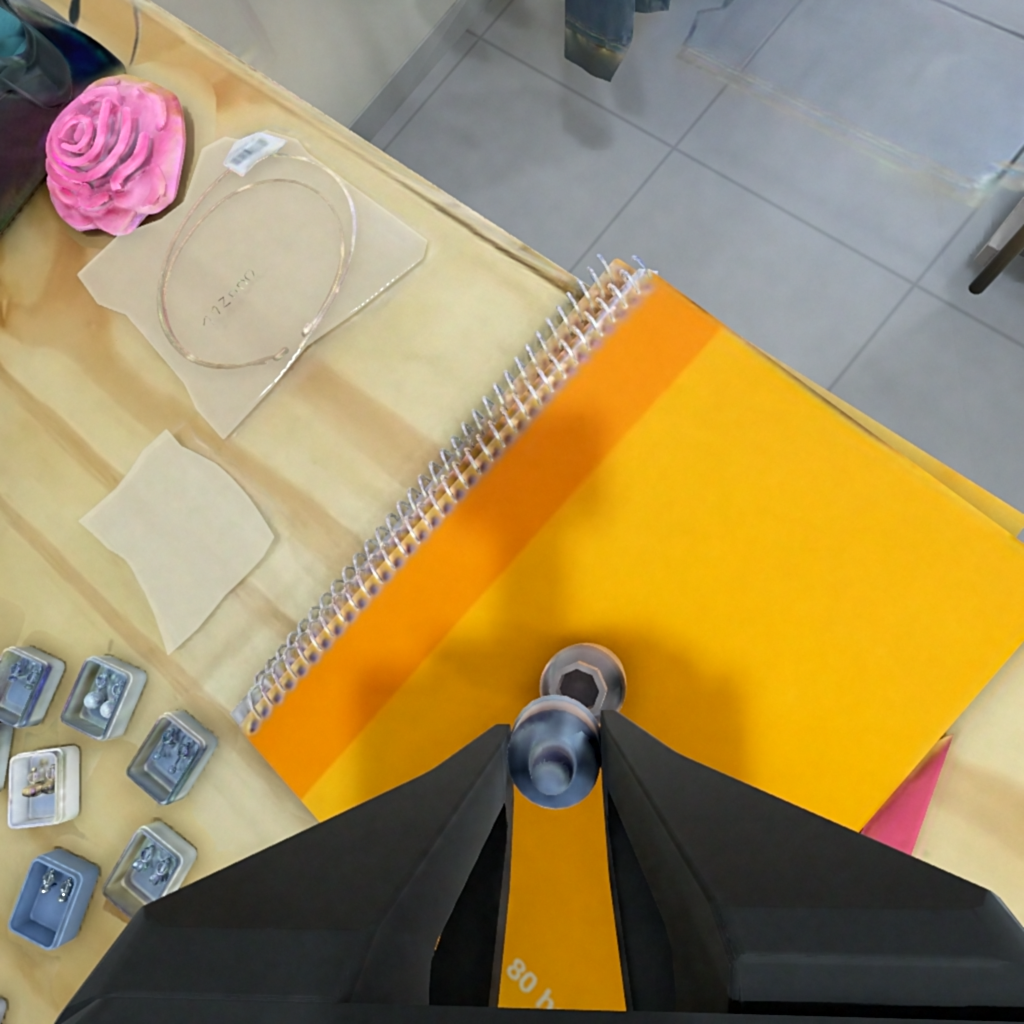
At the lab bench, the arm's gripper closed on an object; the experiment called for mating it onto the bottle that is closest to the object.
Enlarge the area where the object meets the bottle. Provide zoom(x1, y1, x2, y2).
zoom(470, 630, 660, 820)
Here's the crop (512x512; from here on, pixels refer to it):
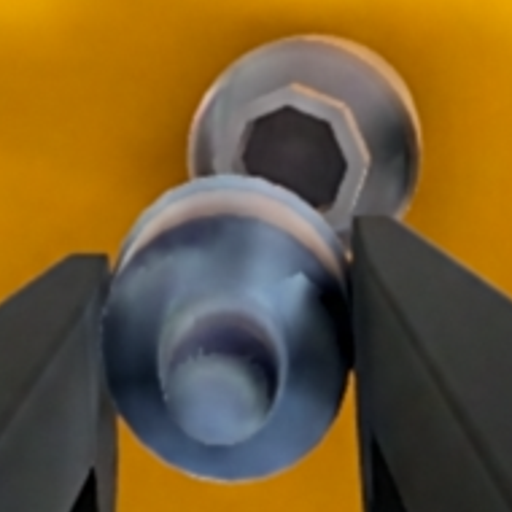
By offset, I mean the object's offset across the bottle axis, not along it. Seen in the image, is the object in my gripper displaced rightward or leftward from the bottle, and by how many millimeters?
Leftward, 1.3 mm
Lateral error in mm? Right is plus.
-1.3 mm
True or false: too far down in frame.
True
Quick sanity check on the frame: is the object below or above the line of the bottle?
Below
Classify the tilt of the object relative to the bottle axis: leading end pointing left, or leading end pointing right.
Left
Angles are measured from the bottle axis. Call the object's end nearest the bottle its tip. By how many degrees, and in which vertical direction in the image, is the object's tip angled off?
4° up
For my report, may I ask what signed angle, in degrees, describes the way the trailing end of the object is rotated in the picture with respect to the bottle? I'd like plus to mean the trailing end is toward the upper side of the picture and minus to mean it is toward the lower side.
-4°
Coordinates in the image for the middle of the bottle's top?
(289, 164)
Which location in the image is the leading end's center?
(235, 303)
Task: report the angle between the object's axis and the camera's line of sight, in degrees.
12
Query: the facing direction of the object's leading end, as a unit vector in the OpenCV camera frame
[0.10, 0.13, 0.99]
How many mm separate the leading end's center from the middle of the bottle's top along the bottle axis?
Hard to tell from nearly end-on: about 26 to 43 mm. A look from the side would help.
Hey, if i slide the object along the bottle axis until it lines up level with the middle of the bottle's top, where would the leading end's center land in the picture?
(275, 250)
